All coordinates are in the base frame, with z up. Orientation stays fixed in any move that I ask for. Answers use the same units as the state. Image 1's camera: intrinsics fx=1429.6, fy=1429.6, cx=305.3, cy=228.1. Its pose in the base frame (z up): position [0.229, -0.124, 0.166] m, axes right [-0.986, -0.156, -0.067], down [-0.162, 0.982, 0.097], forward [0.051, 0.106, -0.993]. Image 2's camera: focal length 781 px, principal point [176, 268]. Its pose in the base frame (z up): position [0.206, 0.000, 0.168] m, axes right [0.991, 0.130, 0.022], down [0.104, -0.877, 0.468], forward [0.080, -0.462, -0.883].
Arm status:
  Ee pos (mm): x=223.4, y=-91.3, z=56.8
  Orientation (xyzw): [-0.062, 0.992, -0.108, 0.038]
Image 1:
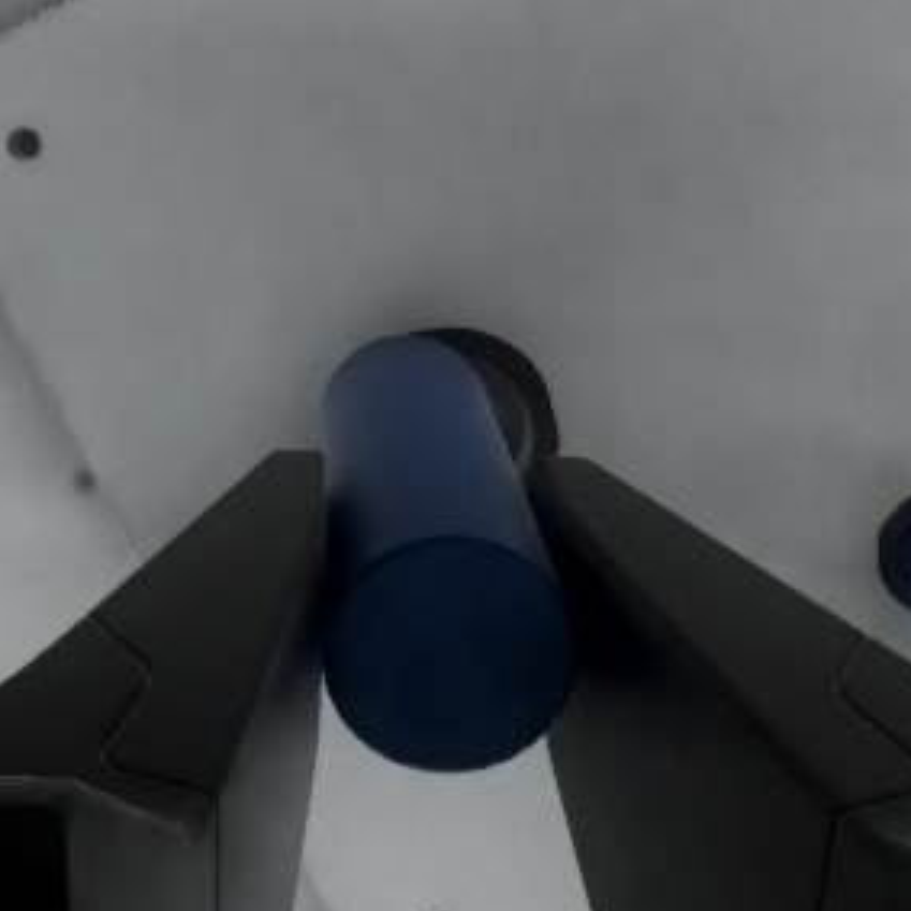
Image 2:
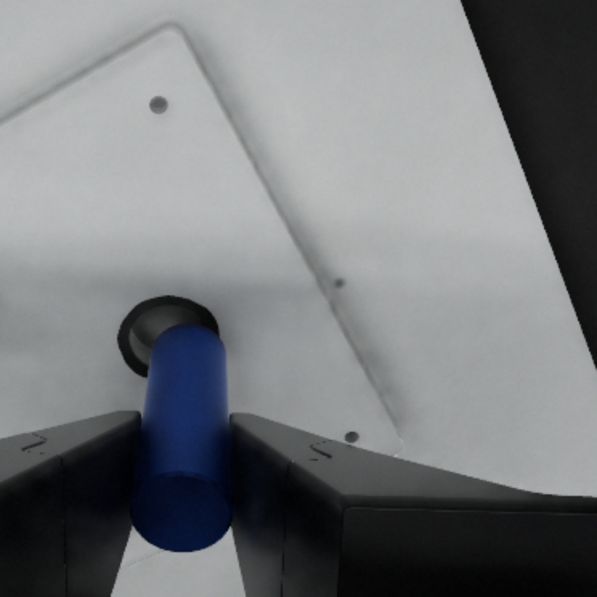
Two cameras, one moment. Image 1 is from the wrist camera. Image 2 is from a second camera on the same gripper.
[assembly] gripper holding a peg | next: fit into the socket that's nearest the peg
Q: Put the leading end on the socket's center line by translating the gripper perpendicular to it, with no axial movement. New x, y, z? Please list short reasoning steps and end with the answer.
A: Now at x=223.4, y=-91.3, z=56.8
Move by x=-4.5, y=2.2, z=0.0
x: 223.4 - 4.5 = 218.9
y: -91.3 + 2.2 = -89.1
z: 56.8 + 0.0 = 56.8
So: x=218.9, y=-89.1, z=56.8

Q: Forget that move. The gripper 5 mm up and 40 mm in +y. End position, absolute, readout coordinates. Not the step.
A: x=223.4, y=-51.3, z=61.8
